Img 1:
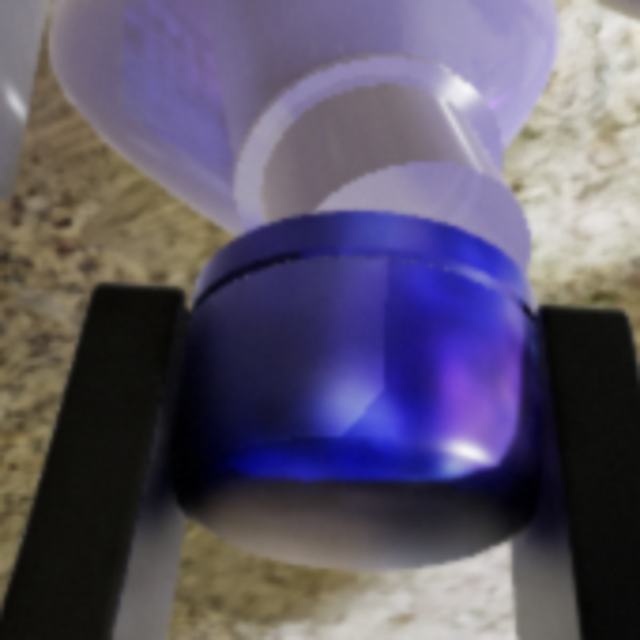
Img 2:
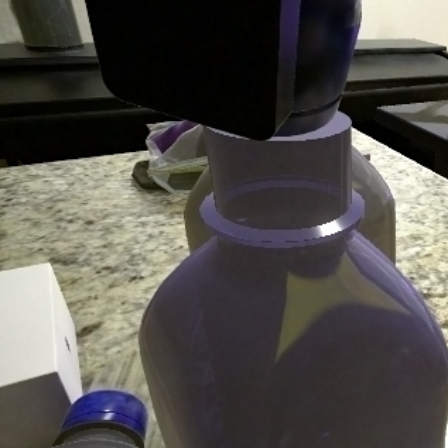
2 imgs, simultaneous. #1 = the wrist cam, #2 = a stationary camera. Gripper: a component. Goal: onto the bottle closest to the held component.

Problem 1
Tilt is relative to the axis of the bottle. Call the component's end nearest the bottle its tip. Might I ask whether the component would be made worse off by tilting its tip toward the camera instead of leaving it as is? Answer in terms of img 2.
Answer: No
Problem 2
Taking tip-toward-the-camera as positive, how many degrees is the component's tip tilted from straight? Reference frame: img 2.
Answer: -20 degrees
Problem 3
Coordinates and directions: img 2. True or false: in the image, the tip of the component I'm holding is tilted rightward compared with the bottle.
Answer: False
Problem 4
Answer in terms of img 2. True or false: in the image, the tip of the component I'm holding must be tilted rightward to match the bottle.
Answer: True
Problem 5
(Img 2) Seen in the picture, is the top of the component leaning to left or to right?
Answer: right
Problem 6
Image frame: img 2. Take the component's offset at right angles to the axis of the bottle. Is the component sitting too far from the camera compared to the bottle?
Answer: No
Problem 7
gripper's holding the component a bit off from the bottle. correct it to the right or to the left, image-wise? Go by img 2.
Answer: to the right
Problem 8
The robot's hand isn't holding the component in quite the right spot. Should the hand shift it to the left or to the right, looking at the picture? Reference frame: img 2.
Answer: It should shift it to the right.
